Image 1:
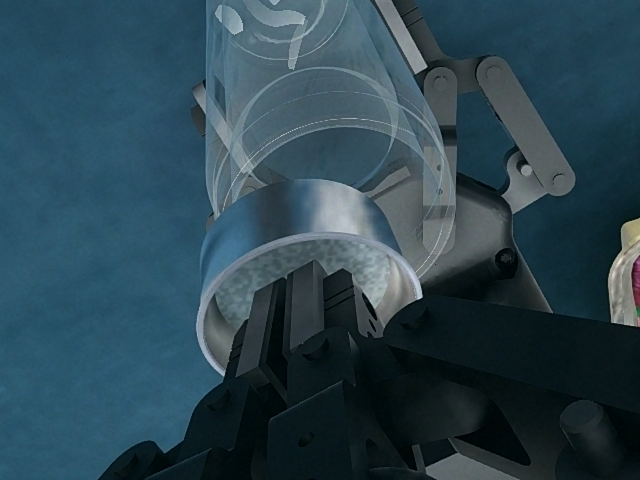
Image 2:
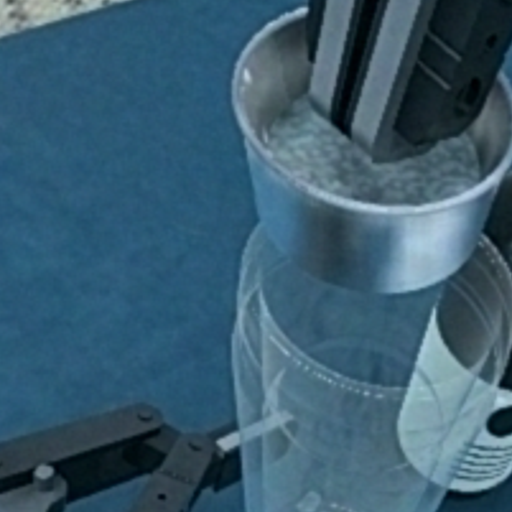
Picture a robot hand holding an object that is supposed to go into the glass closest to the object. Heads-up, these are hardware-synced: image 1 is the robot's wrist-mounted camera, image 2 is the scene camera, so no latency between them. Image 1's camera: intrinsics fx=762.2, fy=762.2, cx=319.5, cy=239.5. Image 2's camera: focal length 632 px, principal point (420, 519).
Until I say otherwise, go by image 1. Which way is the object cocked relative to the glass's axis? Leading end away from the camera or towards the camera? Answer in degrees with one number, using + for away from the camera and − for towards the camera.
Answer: -5.1
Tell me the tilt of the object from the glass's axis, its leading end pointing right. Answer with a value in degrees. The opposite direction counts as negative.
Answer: -2.2
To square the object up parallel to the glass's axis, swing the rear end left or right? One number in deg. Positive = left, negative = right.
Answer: +2.2
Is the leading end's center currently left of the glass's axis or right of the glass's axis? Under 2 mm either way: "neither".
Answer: left
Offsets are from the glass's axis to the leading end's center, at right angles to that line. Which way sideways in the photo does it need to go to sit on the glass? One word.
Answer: right
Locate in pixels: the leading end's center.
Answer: (297, 258)
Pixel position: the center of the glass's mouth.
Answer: (339, 223)
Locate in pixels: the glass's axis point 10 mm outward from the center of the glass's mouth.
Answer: (344, 246)
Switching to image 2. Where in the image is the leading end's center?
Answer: (372, 199)
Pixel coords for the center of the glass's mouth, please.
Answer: (386, 282)
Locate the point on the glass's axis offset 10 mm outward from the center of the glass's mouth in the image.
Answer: (394, 246)
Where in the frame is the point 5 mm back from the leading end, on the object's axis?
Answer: (373, 179)
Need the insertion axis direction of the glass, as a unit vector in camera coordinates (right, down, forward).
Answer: [-0.21, 0.40, 0.89]
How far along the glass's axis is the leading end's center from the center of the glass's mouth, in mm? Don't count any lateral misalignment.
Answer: 11.3 mm
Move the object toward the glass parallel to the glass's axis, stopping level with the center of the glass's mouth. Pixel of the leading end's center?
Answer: (365, 242)
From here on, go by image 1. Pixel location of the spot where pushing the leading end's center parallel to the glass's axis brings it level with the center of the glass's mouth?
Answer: (293, 231)
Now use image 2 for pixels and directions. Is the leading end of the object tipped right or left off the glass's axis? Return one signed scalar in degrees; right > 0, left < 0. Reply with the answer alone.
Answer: +3.1
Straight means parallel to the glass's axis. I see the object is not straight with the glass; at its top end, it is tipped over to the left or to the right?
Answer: It is tipped to the left.
